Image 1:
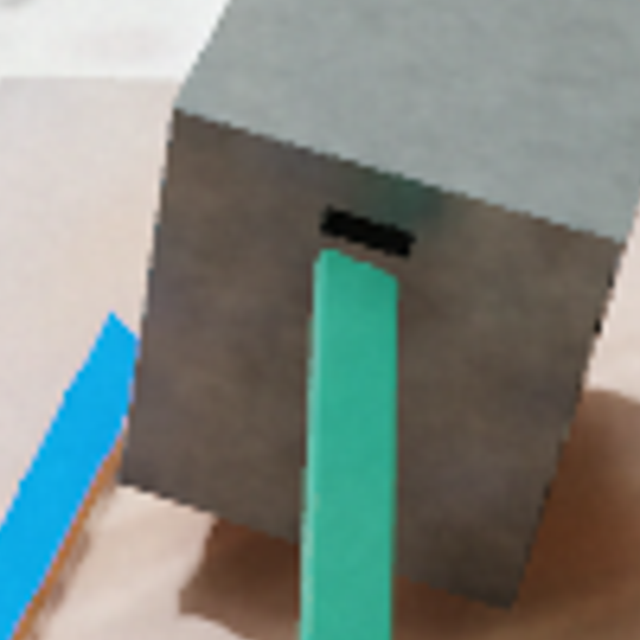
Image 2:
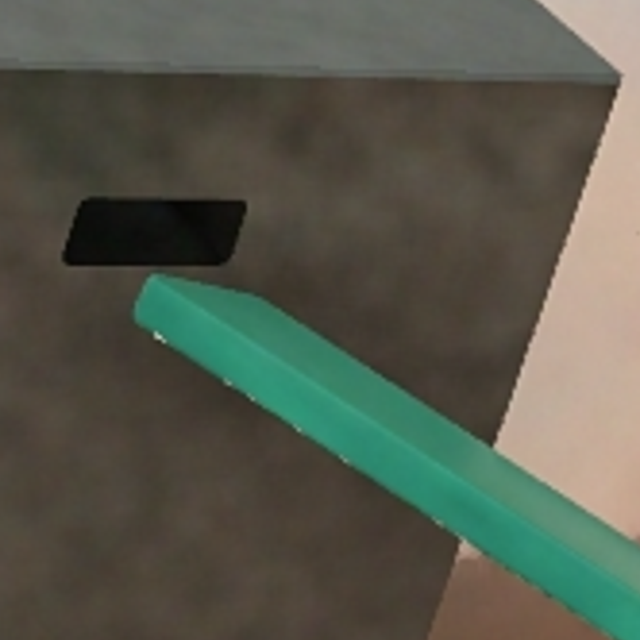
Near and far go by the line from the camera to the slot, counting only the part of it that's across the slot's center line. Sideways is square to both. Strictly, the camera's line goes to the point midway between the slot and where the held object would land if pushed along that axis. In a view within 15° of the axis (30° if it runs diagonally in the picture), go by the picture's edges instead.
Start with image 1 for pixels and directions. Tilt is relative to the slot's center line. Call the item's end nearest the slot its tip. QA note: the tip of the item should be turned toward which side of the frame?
Right
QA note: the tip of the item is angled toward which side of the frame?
Left
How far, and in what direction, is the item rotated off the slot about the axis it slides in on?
14.8 degrees clockwise
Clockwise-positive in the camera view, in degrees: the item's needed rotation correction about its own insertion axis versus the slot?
-14.8°
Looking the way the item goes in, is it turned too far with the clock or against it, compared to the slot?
With it
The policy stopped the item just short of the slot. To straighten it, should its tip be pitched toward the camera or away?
Its tip should be pitched toward the camera.
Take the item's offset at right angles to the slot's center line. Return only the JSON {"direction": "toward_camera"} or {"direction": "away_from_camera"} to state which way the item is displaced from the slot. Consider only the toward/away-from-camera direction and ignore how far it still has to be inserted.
{"direction": "away_from_camera"}
